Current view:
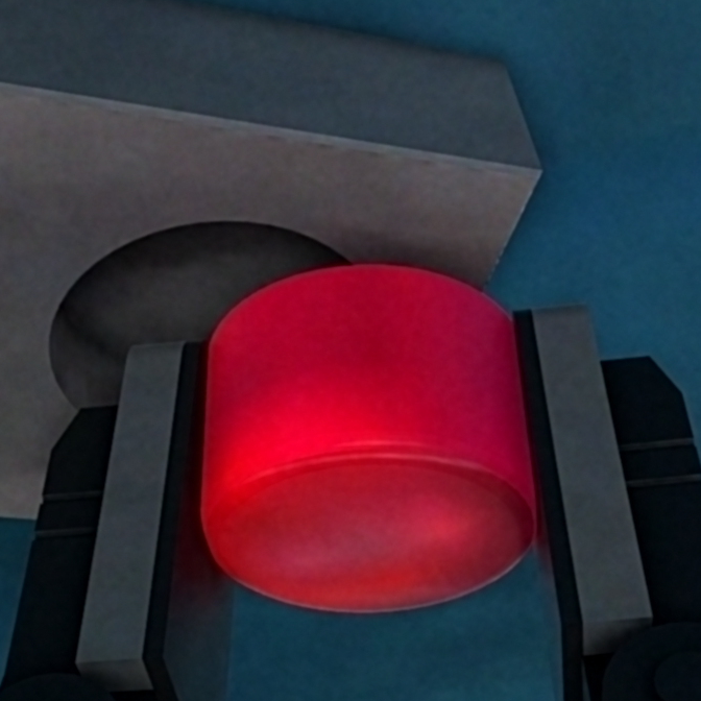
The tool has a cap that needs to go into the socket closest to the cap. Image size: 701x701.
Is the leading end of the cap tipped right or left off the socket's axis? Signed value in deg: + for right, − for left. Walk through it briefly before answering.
Leading end at (365, 366)
10 mm back along its center line: (367, 455)
If it were straight, that would be at (381, 445)
The difference has a component of 14.2 px left
At about 11.03 px/mm, that's 14.2 / 11.03 = 1.3 mm
Its back end leans asin(1.3 / 10) = 7° that way, so its leading end points right
=> +7

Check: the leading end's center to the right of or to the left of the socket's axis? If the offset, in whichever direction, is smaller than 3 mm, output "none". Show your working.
Leading end at (365, 366), socket at (218, 347)
Gap along the axis ≈ 4.5 mm
Pushed straight in, it lands at (358, 332)
Its miss has a component of 141.0 px right
Scale that way ≈ 10.37 px/mm
Offset = 141.0 / 10.37 = 13.6 mm
=> Right

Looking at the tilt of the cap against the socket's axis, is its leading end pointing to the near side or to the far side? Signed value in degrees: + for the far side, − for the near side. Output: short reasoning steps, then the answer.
If it were straight, the cap would be seen about 47° from end-on
It's seen about 54° from end-on
Its back end leans 54 - 47 = 7° to the far side, so its leading end points to the near side
=> -7
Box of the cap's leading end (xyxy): [208, 265, 522, 450]
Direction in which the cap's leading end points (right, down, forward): [-0.02, -0.82, 0.58]
